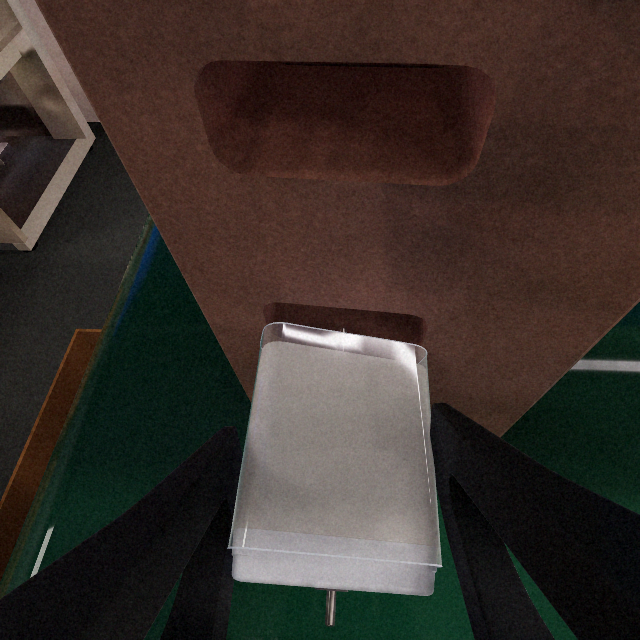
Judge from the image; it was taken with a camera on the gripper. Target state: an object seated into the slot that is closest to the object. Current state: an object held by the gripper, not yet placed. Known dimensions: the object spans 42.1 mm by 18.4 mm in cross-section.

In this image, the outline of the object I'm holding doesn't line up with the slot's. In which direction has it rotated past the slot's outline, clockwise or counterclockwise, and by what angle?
Clockwise, 15°.
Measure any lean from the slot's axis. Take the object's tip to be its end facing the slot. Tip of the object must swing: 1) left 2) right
2
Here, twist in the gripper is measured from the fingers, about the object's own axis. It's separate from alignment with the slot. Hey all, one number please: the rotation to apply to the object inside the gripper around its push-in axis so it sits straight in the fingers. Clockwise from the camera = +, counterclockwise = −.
-15°
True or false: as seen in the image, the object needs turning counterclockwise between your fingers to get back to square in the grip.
True
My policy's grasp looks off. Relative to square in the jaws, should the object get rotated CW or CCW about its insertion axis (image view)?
CCW
